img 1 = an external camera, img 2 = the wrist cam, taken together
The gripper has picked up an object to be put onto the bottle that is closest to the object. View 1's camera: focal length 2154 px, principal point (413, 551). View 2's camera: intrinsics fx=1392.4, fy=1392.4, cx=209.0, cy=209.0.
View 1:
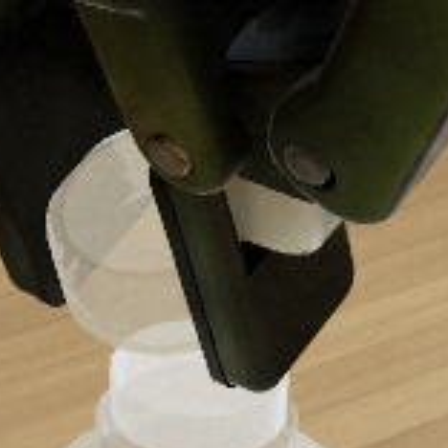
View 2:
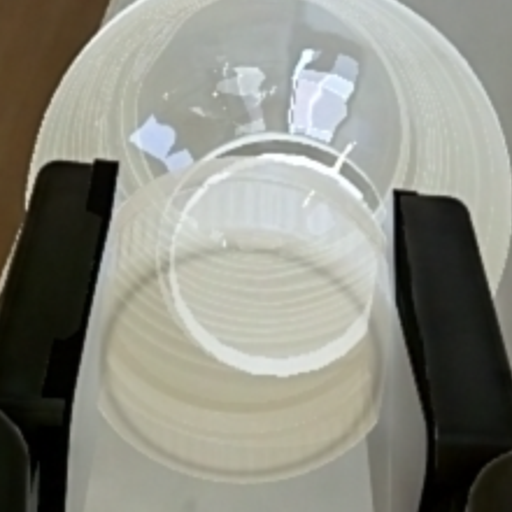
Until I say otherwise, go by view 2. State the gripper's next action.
Swing the object's back end 22° toward the top of the picture, pivoting on its leading end. Move the object 3.6 mm to the right. Then push it straight on.
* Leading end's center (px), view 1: (177, 265)
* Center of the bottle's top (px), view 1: (199, 366)
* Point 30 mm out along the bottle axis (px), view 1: (203, 144)
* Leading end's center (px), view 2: (242, 291)
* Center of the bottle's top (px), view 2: (278, 270)
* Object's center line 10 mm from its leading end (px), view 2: (241, 356)
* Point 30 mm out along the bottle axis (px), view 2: (289, 342)
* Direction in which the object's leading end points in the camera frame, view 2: [0.03, -0.50, 0.87]
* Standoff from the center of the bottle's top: 12.8 mm
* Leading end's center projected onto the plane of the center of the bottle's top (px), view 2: (242, 265)
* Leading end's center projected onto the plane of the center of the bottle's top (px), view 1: (177, 355)
